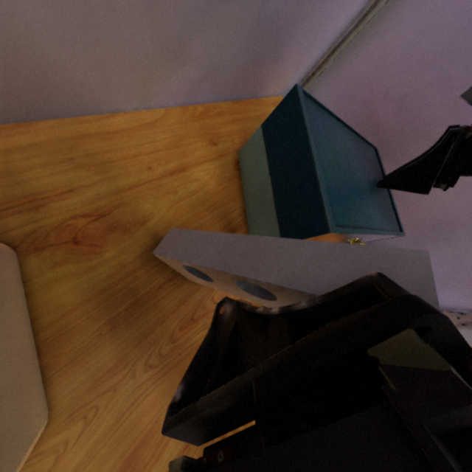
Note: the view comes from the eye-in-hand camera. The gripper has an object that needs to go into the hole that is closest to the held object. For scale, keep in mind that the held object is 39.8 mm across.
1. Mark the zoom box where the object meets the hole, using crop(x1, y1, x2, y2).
crop(200, 250, 300, 350)
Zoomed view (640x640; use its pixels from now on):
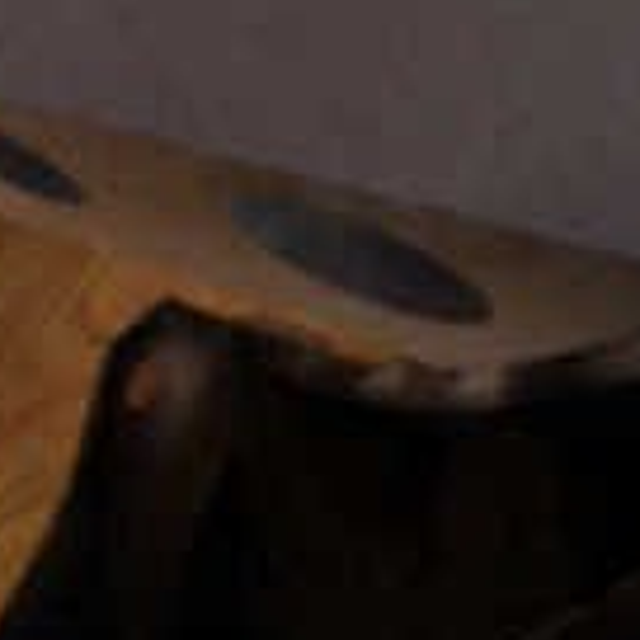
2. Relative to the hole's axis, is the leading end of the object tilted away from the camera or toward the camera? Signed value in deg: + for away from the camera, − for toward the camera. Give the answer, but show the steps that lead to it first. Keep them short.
If it were straight, the object would be seen about 80° from end-on
It's seen about 85° from end-on
Its tail end leans 85 - 80 = 5° away from the camera, so its leading end points toward the camera
Answer: -5
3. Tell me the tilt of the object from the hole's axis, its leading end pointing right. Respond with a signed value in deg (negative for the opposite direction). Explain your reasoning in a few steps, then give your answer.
Leading end at (322, 335)
10 mm back along its center line: (285, 405)
If it were straight, that would be at (295, 411)
The difference has a component of 11.4 px left
At about 7.84 px/mm, that's 11.4 / 7.84 = 1.5 mm
Its tail end leans asin(1.5 / 10) = 9° that way, so its leading end points right
Answer: +9
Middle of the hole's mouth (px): (352, 261)
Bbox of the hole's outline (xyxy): [222, 193, 494, 325]
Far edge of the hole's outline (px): (342, 291)
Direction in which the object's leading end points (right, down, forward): [0.52, -0.77, 0.37]
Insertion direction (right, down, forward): [0.39, -0.79, 0.47]
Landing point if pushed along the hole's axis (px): (351, 254)
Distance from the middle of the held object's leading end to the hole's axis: 3.9 mm
